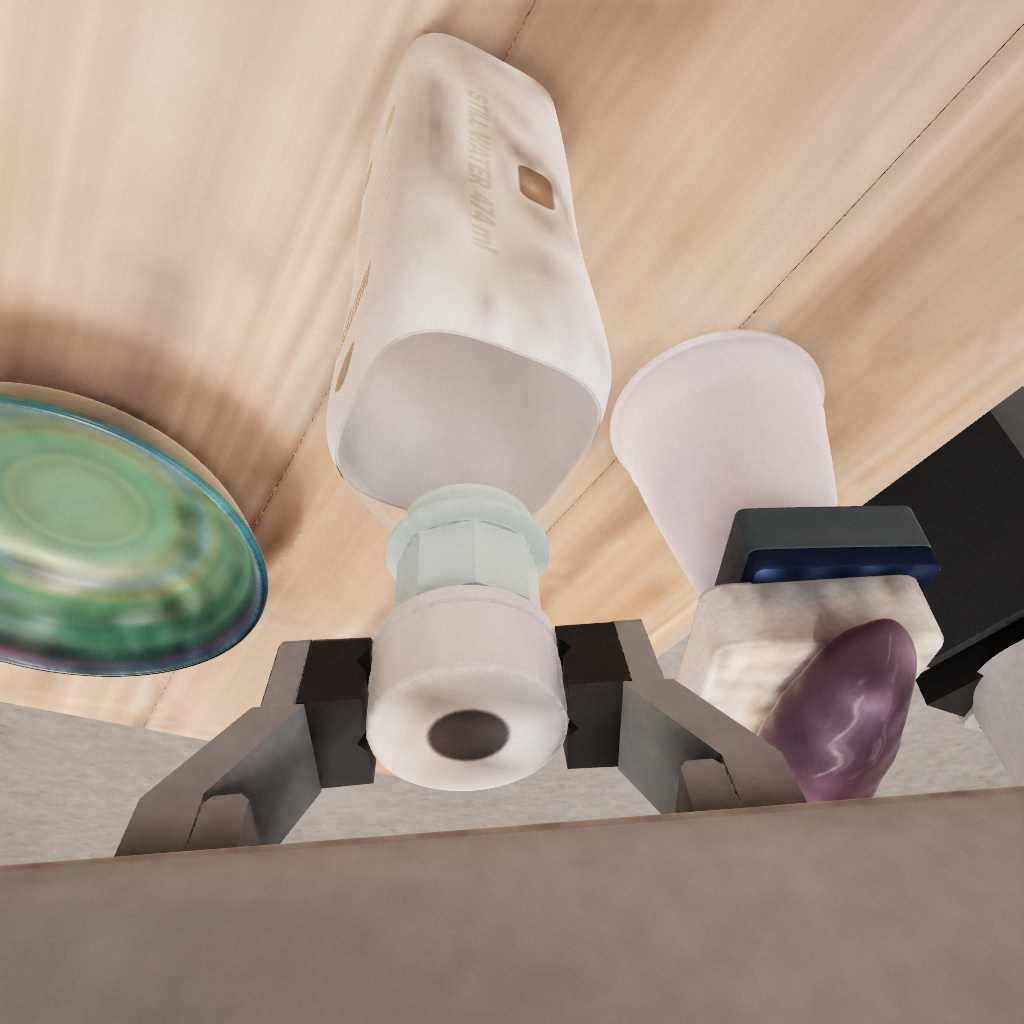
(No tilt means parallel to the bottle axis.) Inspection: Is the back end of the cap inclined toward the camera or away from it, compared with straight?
The back end is inclined 10° toward the camera.
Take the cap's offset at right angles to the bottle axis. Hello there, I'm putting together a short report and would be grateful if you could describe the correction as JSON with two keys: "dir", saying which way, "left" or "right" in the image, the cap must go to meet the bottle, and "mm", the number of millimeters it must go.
{"dir": "right", "mm": 0.7}
